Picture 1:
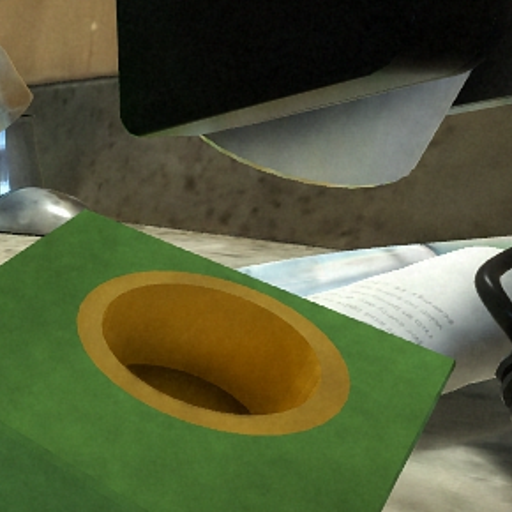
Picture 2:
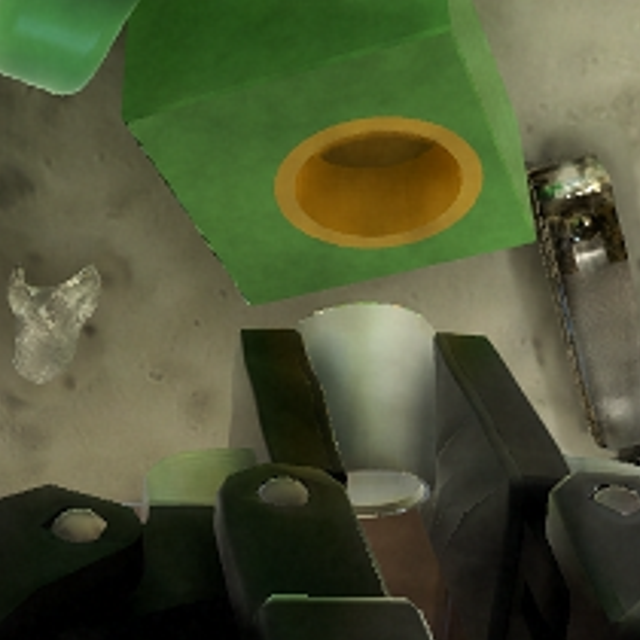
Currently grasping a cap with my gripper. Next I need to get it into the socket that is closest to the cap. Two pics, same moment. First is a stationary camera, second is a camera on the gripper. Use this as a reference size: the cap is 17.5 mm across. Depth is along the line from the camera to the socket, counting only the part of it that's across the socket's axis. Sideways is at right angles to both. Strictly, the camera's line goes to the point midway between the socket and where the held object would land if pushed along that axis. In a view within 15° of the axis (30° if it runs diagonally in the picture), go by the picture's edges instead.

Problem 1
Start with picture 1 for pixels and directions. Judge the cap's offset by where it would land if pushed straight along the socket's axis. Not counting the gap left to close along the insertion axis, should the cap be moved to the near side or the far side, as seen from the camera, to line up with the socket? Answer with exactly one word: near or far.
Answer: far

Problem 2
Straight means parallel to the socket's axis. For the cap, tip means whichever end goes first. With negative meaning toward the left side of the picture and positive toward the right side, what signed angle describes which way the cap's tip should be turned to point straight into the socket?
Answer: +4°

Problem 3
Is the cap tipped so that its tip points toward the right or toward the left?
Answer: Its tip points toward the left.

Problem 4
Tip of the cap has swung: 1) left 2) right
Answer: 1

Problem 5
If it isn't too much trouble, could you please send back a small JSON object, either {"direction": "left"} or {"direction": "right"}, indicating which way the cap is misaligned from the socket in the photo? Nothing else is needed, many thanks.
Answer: {"direction": "left"}

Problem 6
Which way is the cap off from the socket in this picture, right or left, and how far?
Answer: Left, 1 mm

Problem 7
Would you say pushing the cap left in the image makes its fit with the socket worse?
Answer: Yes

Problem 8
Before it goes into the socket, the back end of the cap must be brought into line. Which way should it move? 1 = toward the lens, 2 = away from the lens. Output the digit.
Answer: 2

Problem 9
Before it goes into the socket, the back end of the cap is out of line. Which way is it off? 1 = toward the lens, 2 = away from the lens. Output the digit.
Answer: 1

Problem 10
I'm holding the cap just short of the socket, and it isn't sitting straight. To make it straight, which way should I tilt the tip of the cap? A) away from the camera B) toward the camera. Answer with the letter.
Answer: B
